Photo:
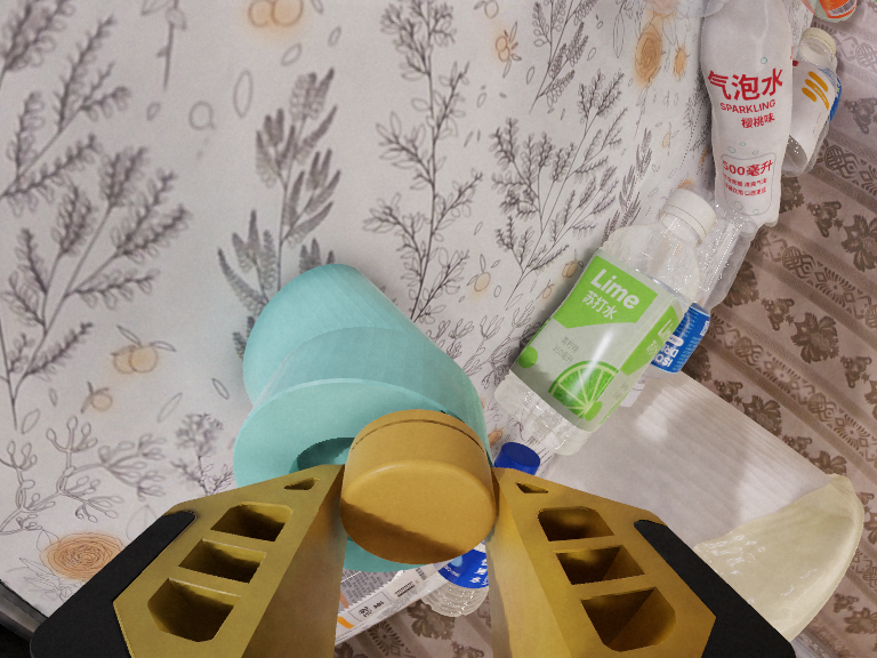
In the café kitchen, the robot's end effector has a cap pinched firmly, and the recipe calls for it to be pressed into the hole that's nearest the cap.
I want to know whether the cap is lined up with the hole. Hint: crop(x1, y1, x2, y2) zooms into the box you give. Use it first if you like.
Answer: crop(200, 228, 630, 658)
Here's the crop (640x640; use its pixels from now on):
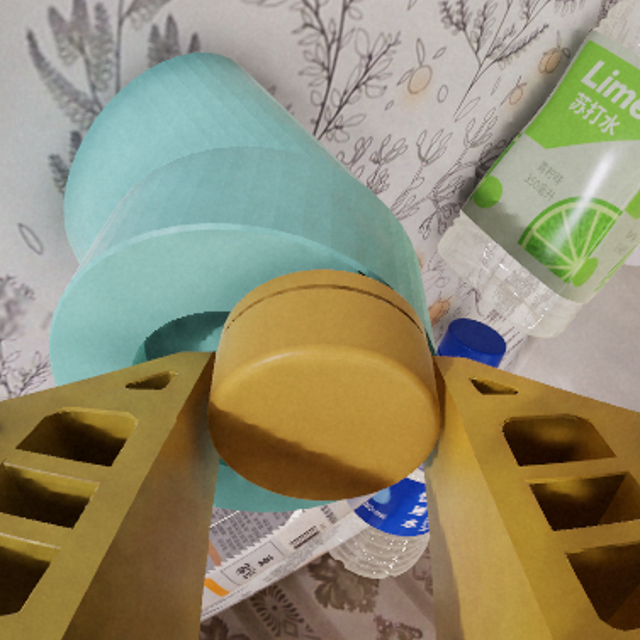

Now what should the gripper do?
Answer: Shift the cap 12 mm left and 15 mm away from the camera. Then slide it straight in.
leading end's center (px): (323, 353)
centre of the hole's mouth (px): (238, 398)
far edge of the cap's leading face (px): (312, 422)
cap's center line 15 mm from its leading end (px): (323, 430)
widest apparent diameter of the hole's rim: 222 px
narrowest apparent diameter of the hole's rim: 153 px
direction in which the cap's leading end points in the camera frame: [-0.04, -0.40, 0.92]
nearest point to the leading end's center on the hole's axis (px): (236, 412)
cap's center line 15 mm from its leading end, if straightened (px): (321, 429)
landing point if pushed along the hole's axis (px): (324, 339)
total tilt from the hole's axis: 1°
